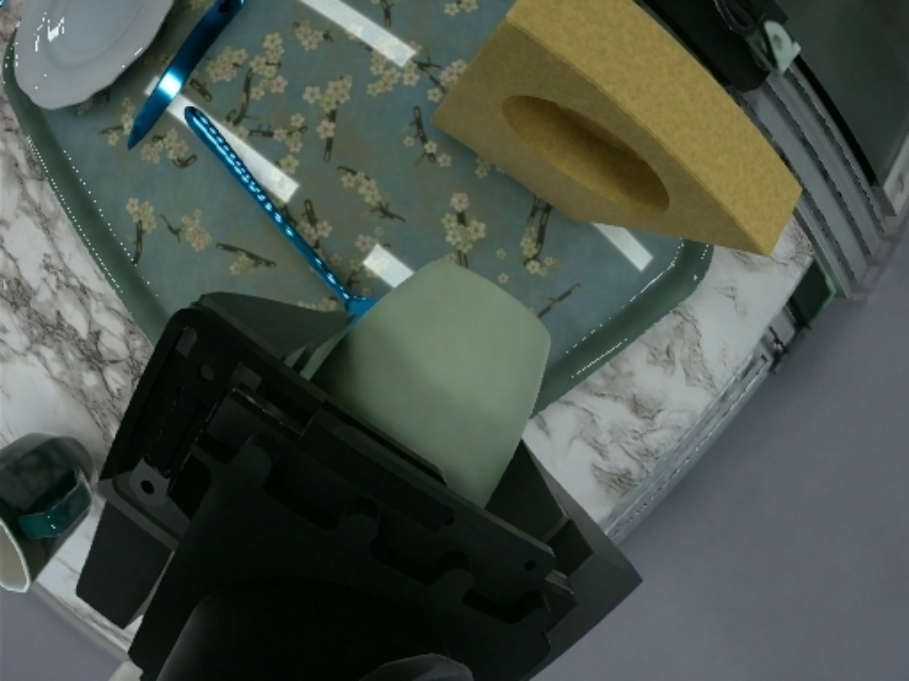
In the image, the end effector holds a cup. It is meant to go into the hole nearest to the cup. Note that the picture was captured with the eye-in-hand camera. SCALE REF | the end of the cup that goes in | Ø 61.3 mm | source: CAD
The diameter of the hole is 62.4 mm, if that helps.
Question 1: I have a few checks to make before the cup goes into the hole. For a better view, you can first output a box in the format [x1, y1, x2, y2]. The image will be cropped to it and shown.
[280, 0, 820, 540]
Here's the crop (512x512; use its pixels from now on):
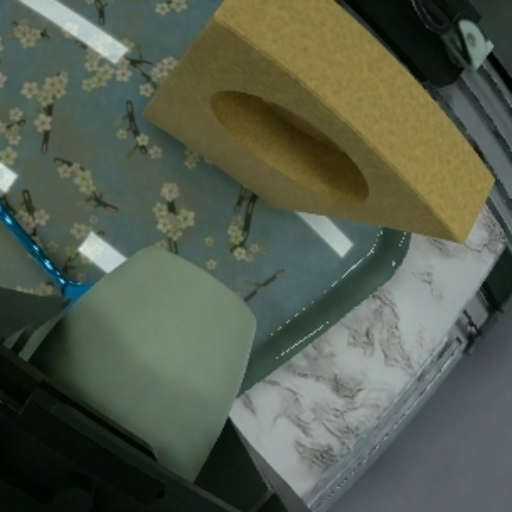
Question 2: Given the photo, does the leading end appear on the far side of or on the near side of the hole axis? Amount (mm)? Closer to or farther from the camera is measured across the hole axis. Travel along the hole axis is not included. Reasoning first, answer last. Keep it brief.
Leading end at (198, 288), hole at (287, 149)
Gap along the axis ≈ 57.5 mm
Pushed straight in, it lands at (284, 156)
Its miss has a component of 8.1 px to the far side
Scale that way ≈ 0.83 px/mm
Offset = 8.1 / 0.83 = 9.8 mm
So: far side, 9.8 mm
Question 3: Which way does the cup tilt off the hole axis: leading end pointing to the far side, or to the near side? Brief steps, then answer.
If it were straight, the cup would be seen about 94° from end-on
It's seen about 76° from end-on
Its back end leans 94 - 76 = 18° to the near side, so its leading end points to the far side
So: far side
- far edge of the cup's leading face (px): (190, 300)
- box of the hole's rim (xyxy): [209, 90, 368, 202]
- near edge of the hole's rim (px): (306, 120)
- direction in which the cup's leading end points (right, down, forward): [0.55, -0.82, 0.14]
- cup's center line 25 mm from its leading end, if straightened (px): (160, 345)
